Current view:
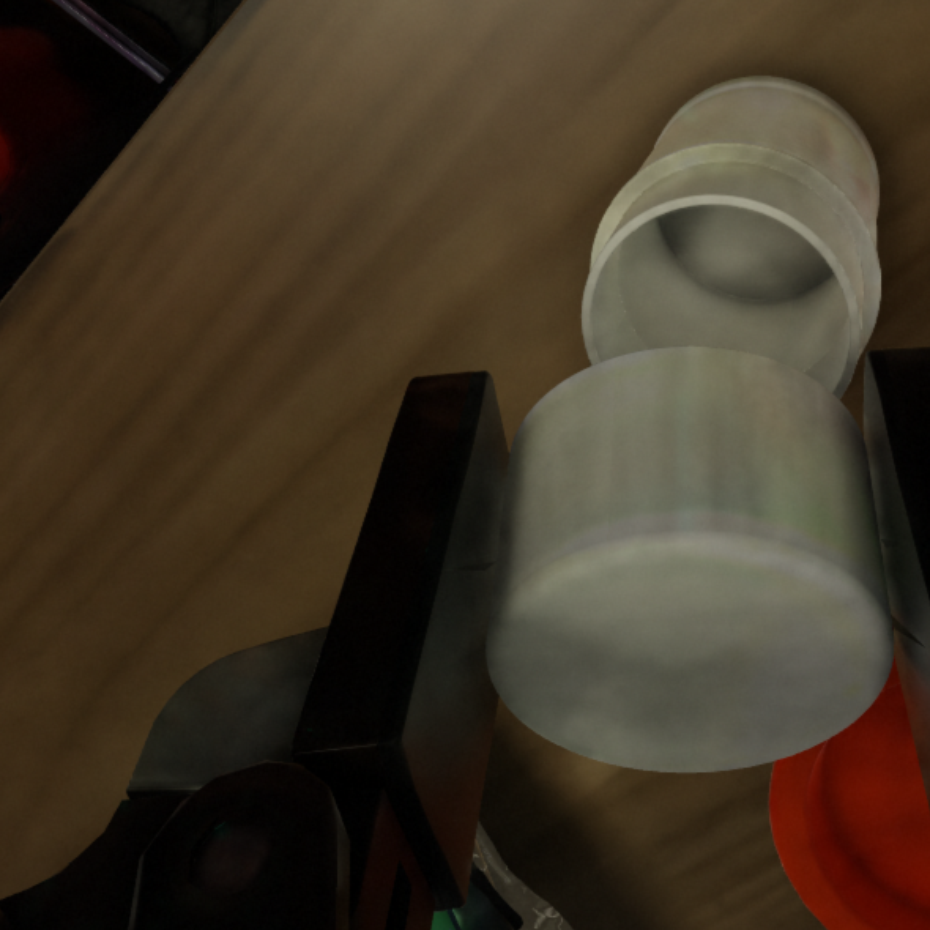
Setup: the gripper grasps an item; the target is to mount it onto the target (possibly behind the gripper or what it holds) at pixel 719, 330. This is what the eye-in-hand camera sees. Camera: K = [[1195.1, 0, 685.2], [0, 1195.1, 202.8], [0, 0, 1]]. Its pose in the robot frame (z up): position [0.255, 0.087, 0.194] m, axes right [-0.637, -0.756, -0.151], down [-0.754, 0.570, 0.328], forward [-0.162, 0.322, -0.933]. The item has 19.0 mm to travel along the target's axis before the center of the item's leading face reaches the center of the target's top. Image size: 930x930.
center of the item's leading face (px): (688, 474)
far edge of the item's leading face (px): (647, 579)
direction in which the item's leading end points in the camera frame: [-0.01, -0.61, 0.79]
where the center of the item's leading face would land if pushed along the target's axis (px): (715, 377)
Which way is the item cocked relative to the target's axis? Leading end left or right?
left
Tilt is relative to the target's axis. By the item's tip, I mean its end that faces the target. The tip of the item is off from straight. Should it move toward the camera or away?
away
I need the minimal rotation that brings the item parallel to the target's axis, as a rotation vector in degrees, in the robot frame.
[5, 20, 0]
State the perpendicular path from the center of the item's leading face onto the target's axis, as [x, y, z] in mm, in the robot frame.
[4.0, -3.9, 0.0]
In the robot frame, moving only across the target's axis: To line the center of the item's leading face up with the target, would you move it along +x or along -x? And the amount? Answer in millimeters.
4.0 mm +x
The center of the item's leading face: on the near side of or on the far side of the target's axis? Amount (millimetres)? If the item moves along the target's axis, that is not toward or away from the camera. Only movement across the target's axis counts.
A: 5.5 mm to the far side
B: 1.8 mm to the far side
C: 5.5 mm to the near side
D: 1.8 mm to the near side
A
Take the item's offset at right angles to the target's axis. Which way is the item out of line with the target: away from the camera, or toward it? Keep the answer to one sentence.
It is out of line away from the camera.
